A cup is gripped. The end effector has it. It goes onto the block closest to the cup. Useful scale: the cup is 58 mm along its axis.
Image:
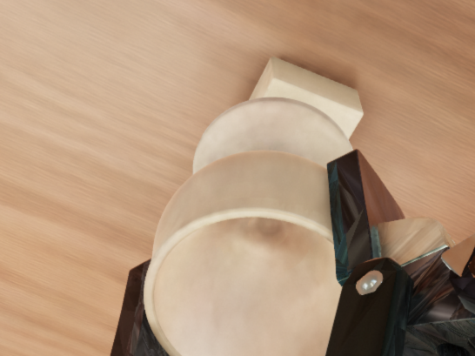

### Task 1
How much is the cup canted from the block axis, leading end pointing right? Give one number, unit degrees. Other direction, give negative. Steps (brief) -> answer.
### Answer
Leading end at x=274, y=168
50 mm back along its center line: x=260, y=286
If it were straight, that would be at x=283, y=303
The difference has a component of 20.3 px left
At about 4.86 px/mm, that's 20.3 / 4.86 = 4.2 mm
Its back end leans asin(4.2 / 50) = 5° that way, so its leading end points right
Answer: 5
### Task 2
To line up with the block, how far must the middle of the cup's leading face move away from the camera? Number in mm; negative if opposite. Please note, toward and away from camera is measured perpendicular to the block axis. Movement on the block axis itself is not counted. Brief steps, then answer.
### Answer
Leading end at x=274, y=168, block at x=297, y=135
Gap along the axis ≈ 30.7 mm
Pushed straight on, it lands at x=271, y=109
Its miss has a component of 28.5 px towards the camera
Scale that way ≈ 2.95 px/mm
Offset = 28.5 / 2.95 = 9.7 mm
Answer: 9.7
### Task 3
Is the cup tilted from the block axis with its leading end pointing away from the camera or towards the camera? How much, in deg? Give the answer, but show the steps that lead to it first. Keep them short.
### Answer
Leading end at x=274, y=168
50 mm back along its center line: x=260, y=286
If it were straight, that would be at x=283, y=303
The difference has a component of 17.3 px towards the camera
At about 3.65 px/mm, that's 17.3 / 3.65 = 4.7 mm
Its back end leans asin(4.7 / 50) = 5° that way, so its leading end points away from the camera
Answer: 5 degrees away
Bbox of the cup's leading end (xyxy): [195, 95, 356, 236]
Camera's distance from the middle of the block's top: 24.9 cm
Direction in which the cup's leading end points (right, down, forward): [0.13, -0.45, 0.88]
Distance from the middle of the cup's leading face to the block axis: 11.9 mm
